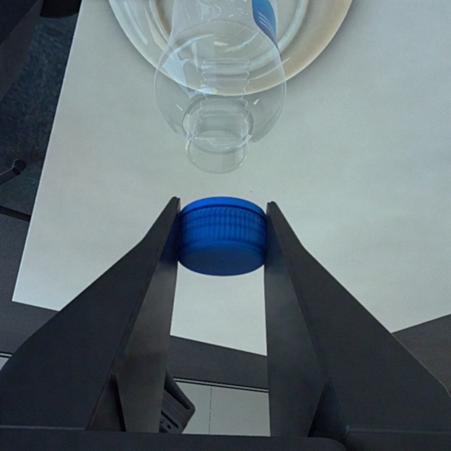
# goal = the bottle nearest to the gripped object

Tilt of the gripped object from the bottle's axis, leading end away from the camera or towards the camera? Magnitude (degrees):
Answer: towards, 8 degrees
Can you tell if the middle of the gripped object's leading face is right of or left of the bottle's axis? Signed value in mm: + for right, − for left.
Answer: 3.9
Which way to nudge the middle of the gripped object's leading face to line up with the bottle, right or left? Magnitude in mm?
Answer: left, 3.9 mm
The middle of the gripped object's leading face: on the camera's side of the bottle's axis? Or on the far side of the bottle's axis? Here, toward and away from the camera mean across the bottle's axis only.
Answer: far side
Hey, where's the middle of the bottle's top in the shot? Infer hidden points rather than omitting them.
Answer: [216, 152]
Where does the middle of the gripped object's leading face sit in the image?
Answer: [222, 219]
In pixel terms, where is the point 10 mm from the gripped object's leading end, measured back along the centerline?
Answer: [222, 244]
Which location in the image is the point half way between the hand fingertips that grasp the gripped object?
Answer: [225, 214]
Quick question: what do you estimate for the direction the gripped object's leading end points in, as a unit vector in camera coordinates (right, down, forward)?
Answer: [0.01, -0.88, 0.47]
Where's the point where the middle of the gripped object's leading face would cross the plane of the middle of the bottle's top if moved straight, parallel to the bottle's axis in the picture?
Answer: [225, 154]
